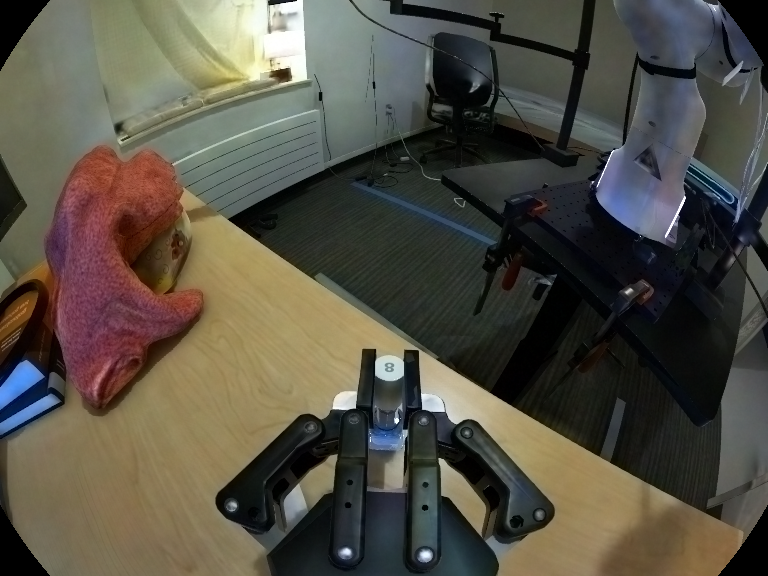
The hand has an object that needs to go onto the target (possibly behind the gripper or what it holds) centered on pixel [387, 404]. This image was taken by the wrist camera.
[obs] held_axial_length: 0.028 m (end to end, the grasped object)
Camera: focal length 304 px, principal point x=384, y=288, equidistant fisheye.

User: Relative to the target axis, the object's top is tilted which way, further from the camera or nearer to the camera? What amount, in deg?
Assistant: 10° further

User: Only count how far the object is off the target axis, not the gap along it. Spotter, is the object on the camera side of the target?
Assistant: Yes
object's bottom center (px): x=387, y=397
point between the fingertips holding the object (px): x=389, y=360
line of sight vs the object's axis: 33°
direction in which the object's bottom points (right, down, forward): [-0.03, 0.81, 0.59]
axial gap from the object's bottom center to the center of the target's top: 17 mm
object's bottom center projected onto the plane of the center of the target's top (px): x=386, y=408
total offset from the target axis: 3 mm
